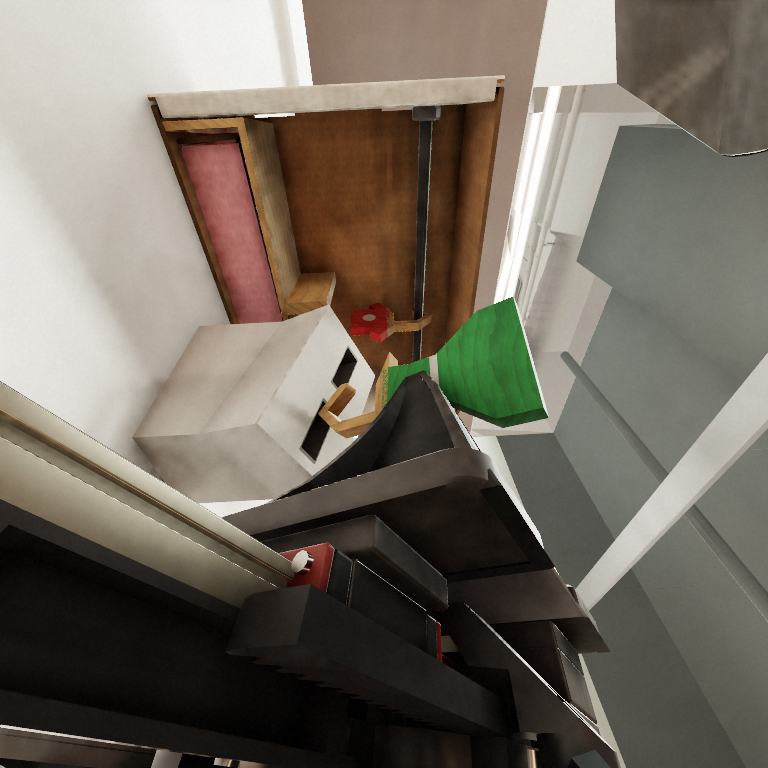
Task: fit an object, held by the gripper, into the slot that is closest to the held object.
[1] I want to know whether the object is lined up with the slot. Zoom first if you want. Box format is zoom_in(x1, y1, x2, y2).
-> zoom_in(270, 300, 530, 560)
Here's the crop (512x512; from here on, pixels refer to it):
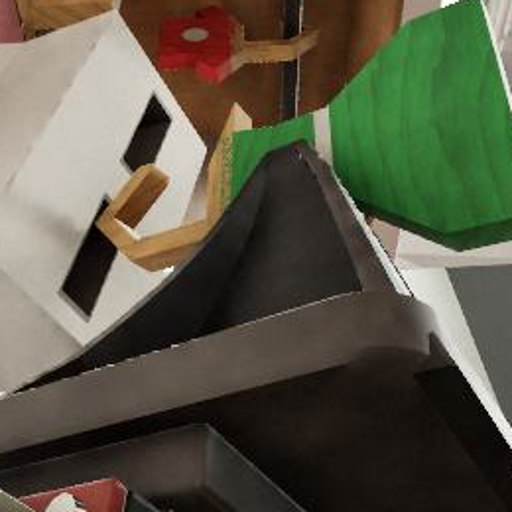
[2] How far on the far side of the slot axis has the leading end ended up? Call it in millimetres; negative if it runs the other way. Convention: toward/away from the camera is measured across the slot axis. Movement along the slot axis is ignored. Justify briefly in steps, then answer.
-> Leading end at (105, 230), slot at (97, 255)
Gap along the axis ≈ 3.1 mm
Pushed straight in, it lands at (94, 231)
Its miss has a component of 0.4 px away from the camera
Scale that way ≈ 2.95 px/mm
Offset = 0.4 / 2.95 = 0.1 mm
Answer: 0.1
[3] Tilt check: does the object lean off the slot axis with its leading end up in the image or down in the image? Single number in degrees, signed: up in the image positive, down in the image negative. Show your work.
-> Leading end at (105, 230)
50 mm back along its center line: (310, 164)
If it were straight, that would be at (318, 193)
The difference has a component of 29.2 px up in the image
At about 5.45 px/mm, that's 29.2 / 5.45 = 5.4 mm
Its back end leans asin(5.4 / 50) = 6° that way, so its leading end points down in the image
Answer: -6
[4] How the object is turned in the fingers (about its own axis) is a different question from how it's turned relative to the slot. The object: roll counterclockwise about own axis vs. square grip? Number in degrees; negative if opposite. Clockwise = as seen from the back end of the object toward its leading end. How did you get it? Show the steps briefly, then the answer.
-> Across its leading end, its midline runs from (104, 237) to (106, 223)
Square in the fingers, that would run from (102, 235) to (107, 224)
So it's rolled about 15° counterclockwise
Answer: 15
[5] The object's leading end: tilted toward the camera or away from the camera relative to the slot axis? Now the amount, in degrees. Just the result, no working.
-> 1° away
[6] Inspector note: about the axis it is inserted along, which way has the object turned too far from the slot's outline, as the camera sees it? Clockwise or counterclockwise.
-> counterclockwise
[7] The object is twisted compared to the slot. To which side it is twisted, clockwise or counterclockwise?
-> Counterclockwise
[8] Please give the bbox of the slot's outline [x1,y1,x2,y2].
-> [61, 197, 127, 317]
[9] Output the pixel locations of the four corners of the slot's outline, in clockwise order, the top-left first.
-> (104, 197), (127, 225), (89, 317), (61, 289)
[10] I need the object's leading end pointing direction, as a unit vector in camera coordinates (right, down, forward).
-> [-0.84, 0.29, 0.47]
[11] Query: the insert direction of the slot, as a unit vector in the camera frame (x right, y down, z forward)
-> [-0.87, 0.18, 0.46]
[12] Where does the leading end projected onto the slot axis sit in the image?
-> (108, 253)
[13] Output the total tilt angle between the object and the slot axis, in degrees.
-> 6
